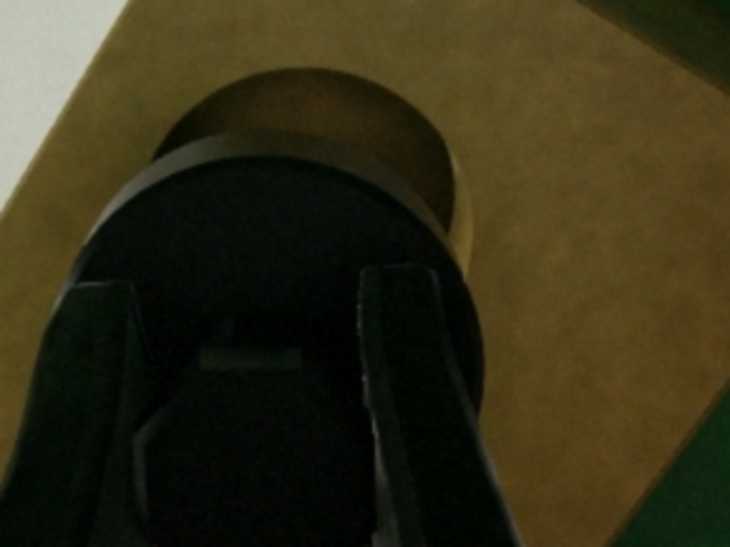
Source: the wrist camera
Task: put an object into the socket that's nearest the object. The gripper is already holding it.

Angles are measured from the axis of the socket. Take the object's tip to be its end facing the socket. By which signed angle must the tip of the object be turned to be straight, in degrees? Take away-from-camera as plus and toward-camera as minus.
-2°

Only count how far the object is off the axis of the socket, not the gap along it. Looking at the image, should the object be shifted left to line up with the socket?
No

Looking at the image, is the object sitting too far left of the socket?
Yes

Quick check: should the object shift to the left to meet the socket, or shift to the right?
It should shift to the right.
